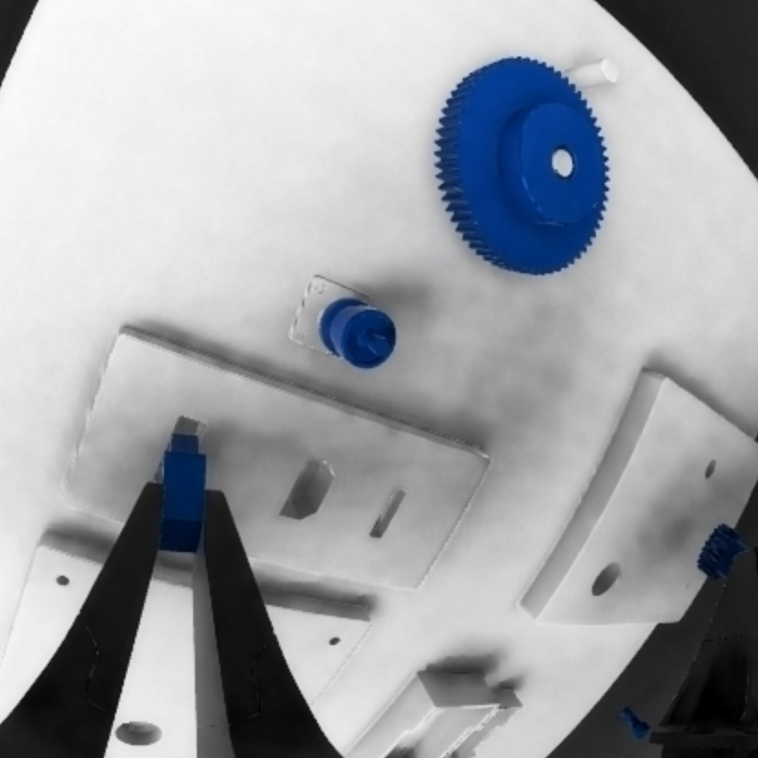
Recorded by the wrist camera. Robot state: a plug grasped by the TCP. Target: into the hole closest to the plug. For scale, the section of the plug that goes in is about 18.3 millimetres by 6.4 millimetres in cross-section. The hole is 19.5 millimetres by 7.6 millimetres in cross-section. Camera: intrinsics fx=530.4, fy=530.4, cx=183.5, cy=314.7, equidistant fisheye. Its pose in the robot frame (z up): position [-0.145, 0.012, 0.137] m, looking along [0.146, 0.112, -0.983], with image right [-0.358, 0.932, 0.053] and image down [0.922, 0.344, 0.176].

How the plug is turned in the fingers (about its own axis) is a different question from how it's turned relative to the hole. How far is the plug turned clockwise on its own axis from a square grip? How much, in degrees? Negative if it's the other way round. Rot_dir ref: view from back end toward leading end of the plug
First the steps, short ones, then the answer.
Across its leading end, its midline runs from (168, 463) to (194, 465)
Square in the fingers, that would run from (168, 463) to (193, 466)
So it's rolled about 2° counterclockwise
So: -2

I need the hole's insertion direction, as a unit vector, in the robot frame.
[0.00, 0.00, -1.00]

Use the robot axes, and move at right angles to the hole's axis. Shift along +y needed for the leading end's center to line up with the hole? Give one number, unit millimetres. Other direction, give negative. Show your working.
Move right ≈ 0.1 mm, along [-0.45, 0.89, 0.00]
Move to the far side ≈ -2.0 mm, along [0.89, 0.45, 0.00]
y: 0.1 × 0.89 + -2.0 × 0.45 = -0.8 mm
So: -0.8

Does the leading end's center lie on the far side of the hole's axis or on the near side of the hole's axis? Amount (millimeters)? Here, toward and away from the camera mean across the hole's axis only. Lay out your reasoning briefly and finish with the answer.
Leading end at (181, 464), hole at (180, 453)
Gap along the axis ≈ 2.5 mm
Pushed straight in, it lands at (180, 460)
Its miss has a component of 7.0 px to the far side
Scale that way ≈ 3.52 px/mm
Offset = 7.0 / 3.52 = 2.0 mm
So: Far side, 2.0 mm

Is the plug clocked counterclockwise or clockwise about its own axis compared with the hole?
Counterclockwise

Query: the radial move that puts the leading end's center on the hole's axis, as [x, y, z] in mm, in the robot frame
[-1.8, -0.8, 0.0]

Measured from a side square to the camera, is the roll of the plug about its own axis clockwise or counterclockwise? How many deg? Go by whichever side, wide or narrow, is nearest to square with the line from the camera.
Clockwise, 5°

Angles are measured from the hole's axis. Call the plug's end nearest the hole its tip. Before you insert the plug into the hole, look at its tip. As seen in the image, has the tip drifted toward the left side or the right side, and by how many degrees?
The right side, 4 degrees

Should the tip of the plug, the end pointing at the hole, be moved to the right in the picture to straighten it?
No

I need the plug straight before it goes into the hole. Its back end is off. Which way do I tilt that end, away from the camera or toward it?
Toward the camera.

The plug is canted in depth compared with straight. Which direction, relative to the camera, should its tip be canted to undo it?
Away from the camera

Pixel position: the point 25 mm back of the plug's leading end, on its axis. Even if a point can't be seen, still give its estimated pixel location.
(179, 532)

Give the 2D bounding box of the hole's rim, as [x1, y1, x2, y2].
[153, 415, 208, 489]

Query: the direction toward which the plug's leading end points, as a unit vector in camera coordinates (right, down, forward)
[0.01, -0.34, 0.94]

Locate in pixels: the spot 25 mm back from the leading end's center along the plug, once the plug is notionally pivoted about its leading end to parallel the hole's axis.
(187, 517)

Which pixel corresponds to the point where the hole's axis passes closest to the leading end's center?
(180, 457)
